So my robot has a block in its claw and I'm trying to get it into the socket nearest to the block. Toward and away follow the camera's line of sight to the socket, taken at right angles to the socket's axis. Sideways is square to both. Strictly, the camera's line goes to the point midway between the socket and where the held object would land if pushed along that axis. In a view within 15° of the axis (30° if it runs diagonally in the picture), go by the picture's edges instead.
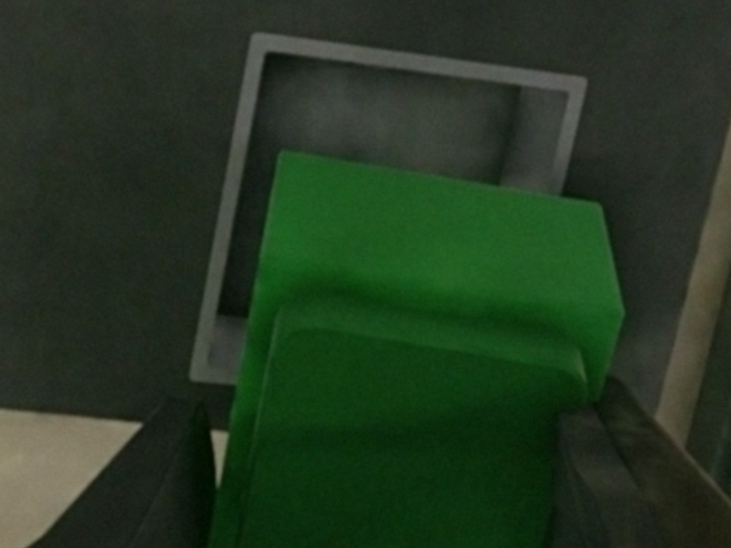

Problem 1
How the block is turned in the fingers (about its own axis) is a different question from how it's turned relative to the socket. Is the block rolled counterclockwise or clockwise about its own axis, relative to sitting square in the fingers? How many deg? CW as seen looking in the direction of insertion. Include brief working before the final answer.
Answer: Across its leading end, its midline runs from x=253, y=293 to x=559, y=345
Square in the fingers, that would run from x=251, y=323 to x=563, y=315
So it's rolled about 13° clockwise
Final answer: clockwise, 13 deg

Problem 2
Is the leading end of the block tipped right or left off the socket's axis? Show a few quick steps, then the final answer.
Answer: Leading end at x=406, y=319
20 mm back along its center line: x=409, y=447
If it were straight, that would be at x=459, y=410
The difference has a component of 61.8 px left
At about 12.04 px/mm, that's 61.8 / 12.04 = 5.1 mm
Its back end leans asin(5.1 / 20) = 15° that way, so its leading end points right
Final answer: right

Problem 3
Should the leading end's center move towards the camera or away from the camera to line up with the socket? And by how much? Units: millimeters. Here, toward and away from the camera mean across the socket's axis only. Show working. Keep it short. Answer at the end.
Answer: Leading end at x=406, y=319, socket at x=387, y=229
Gap along the axis ≈ 8.2 mm
Pushed straight in, it lands at x=388, y=288
Its miss has a component of 50.9 px away from the camera
Scale that way ≈ 9.34 px/mm
Offset = 50.9 / 9.34 = 5.4 mm
Final answer: towards, 5.4 mm

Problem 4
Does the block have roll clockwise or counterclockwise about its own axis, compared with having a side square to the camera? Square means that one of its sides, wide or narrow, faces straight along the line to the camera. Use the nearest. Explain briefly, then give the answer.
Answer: Across its leading end, its midline runs from x=253, y=293 to x=559, y=345
Square to the camera, that would run from x=251, y=322 to x=563, y=317
So it's rolled about 12° clockwise
Final answer: clockwise

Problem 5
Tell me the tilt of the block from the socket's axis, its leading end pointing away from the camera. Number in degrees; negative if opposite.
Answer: -3

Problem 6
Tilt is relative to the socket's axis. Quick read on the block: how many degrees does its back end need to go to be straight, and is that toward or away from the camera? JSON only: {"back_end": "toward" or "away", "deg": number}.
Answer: {"back_end": "toward", "deg": 3}

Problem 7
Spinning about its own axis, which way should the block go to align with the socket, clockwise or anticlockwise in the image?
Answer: It should go clockwise.

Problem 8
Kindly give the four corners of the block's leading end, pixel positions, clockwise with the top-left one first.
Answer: x=280, y=143, x=600, y=199, x=521, y=479, x=228, y=430

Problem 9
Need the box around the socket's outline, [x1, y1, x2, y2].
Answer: [205, 45, 570, 399]

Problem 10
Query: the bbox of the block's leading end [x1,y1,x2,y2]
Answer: [228, 143, 600, 479]

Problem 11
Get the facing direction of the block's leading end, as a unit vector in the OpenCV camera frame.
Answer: [0.04, -0.42, 0.91]

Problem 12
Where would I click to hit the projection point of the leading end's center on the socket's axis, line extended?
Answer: x=405, y=258

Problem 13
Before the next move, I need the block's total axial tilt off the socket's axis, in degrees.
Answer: 15 deg
